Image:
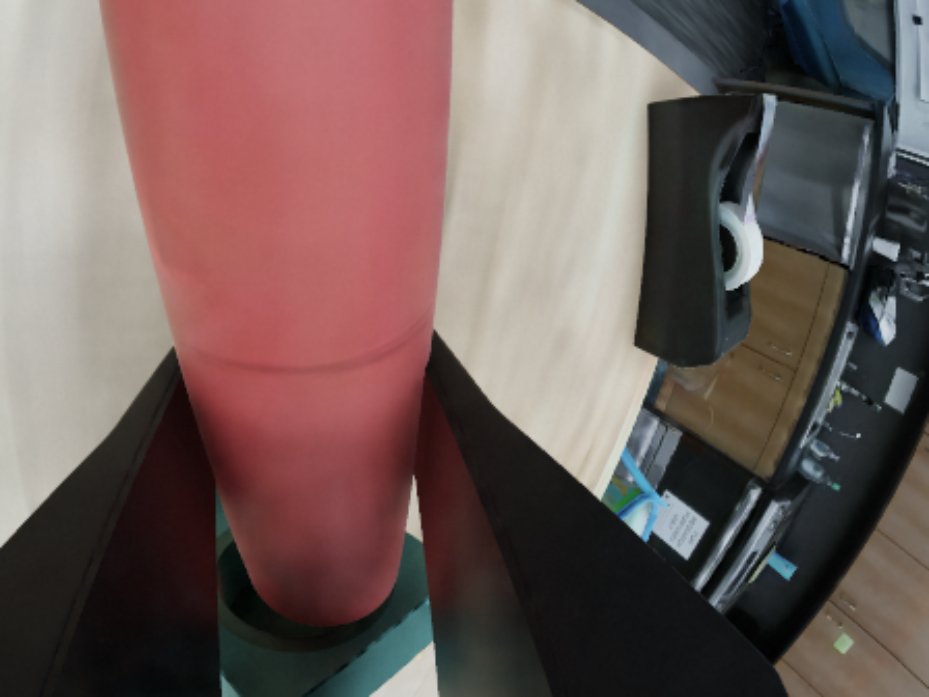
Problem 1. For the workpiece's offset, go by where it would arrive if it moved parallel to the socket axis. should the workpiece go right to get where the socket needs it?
no
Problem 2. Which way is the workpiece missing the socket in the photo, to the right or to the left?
It's missing it to the right.
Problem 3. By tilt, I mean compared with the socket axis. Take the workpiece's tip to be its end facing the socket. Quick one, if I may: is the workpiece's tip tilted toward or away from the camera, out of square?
Away
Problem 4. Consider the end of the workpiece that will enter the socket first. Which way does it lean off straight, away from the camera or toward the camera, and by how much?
Away from the camera, 13°
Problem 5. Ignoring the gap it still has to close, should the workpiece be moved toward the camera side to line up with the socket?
No
